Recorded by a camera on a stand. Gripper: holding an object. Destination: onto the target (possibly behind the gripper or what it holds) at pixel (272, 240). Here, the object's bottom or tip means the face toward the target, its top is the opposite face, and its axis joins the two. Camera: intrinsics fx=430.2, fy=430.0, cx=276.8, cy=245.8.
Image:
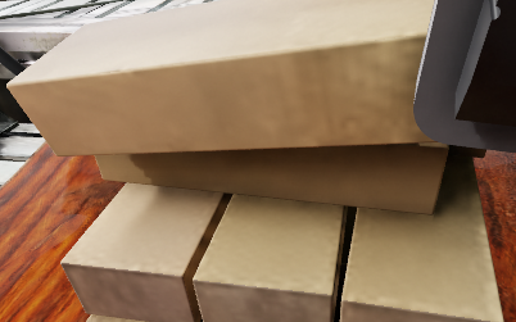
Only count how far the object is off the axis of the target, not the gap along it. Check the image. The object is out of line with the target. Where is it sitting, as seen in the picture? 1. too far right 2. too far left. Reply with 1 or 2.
2
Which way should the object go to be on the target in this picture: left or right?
right
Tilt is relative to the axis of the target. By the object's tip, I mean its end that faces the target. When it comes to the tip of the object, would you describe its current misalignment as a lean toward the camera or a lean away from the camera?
Away
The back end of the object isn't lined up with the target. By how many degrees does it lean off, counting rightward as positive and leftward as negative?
-11°
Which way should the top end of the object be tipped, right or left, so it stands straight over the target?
It should be tipped right.
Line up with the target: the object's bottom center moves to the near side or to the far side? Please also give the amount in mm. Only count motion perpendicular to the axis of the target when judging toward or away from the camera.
11.4 mm to the near side
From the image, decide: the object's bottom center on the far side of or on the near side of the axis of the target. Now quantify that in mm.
11.4 mm to the far side
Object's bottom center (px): (254, 109)
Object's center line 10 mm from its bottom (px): (237, 54)
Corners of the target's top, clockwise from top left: (234, 195), (351, 210), (324, 302), (182, 274)
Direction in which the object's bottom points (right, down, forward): [0.23, 0.67, 0.70]
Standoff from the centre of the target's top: 21.1 mm
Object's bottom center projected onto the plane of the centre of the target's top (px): (262, 206)
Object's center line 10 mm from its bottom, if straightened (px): (249, 50)
